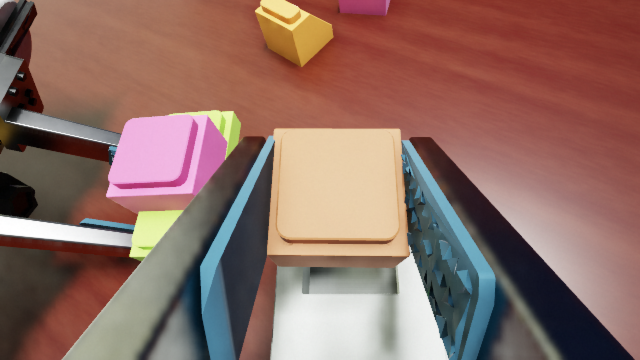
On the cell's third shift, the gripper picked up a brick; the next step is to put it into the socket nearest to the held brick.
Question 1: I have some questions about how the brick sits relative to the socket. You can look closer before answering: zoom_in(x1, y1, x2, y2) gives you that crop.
zoom_in(230, 130, 460, 360)
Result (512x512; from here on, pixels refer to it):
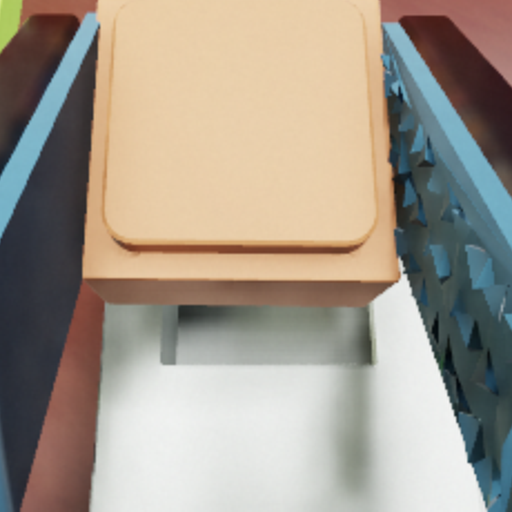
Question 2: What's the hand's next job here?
Swing the brick's top 6° left and 7° away from the camera, pivoting on its leading end. Then guide it straight in.
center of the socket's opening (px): (264, 258)
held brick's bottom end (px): (235, 179)
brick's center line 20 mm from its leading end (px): (238, 125)
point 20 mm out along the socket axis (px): (253, 221)
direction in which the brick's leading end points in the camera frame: [0.03, 0.36, 0.93]
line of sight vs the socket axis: 16°
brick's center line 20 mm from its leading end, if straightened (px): (213, 110)
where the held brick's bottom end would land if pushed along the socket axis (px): (260, 257)
